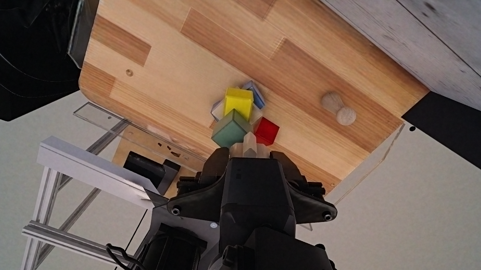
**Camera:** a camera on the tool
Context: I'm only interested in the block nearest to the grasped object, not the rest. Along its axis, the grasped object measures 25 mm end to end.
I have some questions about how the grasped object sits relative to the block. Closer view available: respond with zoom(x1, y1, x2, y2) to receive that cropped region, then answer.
zoom(170, 90, 310, 230)
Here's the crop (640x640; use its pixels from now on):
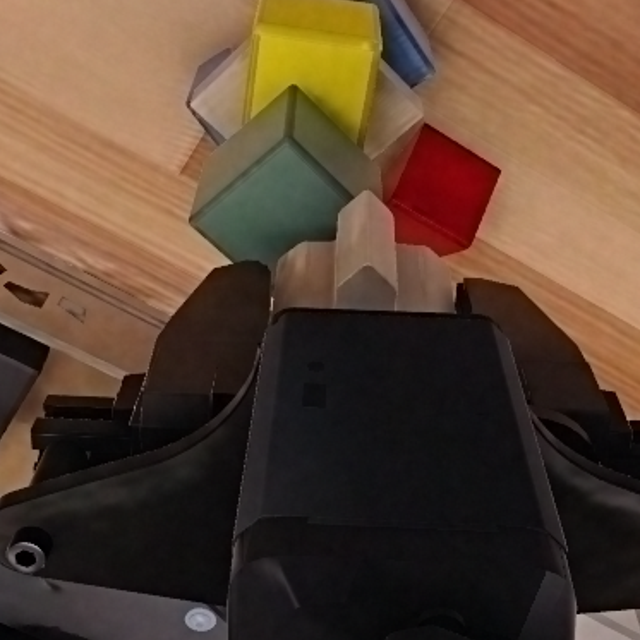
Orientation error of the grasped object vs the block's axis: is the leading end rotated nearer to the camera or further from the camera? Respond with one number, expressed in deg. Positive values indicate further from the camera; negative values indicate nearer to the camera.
-2
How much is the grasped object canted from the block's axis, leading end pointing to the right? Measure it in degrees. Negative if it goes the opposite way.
1
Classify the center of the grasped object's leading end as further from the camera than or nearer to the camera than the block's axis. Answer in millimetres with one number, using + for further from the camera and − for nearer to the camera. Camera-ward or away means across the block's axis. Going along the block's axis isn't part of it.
2.0
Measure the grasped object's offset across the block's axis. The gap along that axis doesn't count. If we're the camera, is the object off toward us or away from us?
away from us
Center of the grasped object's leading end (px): (362, 264)
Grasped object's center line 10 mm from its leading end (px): (363, 294)
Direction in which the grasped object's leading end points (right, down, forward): [0.03, -0.51, 0.86]
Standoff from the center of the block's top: 9.5 mm
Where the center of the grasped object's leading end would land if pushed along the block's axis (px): (362, 240)
